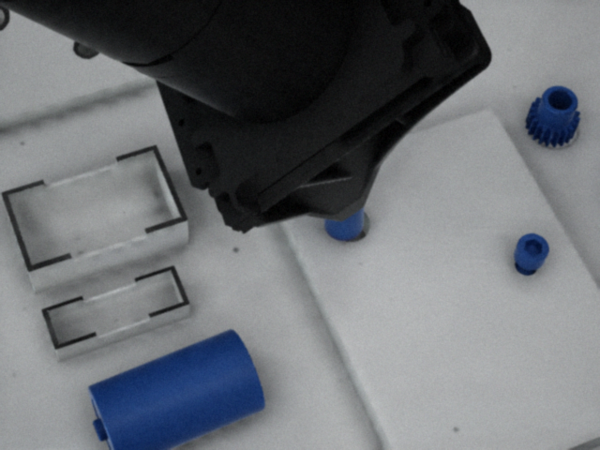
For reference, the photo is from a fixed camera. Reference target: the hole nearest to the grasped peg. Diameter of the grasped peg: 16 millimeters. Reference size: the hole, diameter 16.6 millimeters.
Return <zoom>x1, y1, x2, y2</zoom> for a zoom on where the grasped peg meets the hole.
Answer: <zoom>310, 170, 420, 280</zoom>
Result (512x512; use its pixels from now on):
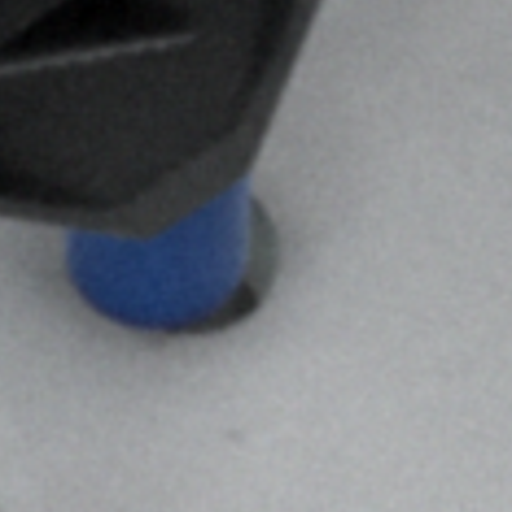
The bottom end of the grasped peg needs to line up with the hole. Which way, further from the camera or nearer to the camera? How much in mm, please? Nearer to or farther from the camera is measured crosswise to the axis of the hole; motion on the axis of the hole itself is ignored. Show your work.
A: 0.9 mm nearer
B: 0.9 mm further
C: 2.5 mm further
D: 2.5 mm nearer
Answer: Bottom at (156, 253), hole at (183, 249)
Gap along the axis ≈ 2.9 mm
Pushed straight in, it lands at (153, 269)
Its miss has a component of 24.0 px nearer to the camera
Scale that way ≈ 9.76 px/mm
Offset = 24.0 / 9.76 = 2.5 mm
Final answer: C
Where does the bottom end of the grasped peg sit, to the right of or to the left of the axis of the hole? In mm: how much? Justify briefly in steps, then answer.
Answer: Bottom at (156, 253), hole at (183, 249)
Gap along the axis ≈ 2.9 mm
Pushed straight in, it lands at (153, 269)
Its miss has a component of 26.6 px to the left
Scale that way ≈ 11.45 px/mm
Offset = 26.6 / 11.45 = 2.3 mm
Final answer: Left, 2.3 mm
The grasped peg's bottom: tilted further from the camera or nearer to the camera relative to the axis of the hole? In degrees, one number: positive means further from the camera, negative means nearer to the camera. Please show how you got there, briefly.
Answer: Bottom at (156, 253)
10 mm back along its center line: (157, 196)
If it were straight, that would be at (165, 194)
The difference has a component of 3.0 px nearer to the camera
At about 9.92 px/mm, that's 3.0 / 9.92 = 0.3 mm
Its rear end leans asin(0.3 / 10) = 2° that way, so its bottom points further from the camera
Final answer: 2
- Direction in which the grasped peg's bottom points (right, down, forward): [0.02, 0.49, 0.87]
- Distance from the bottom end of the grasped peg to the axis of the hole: 3.4 mm
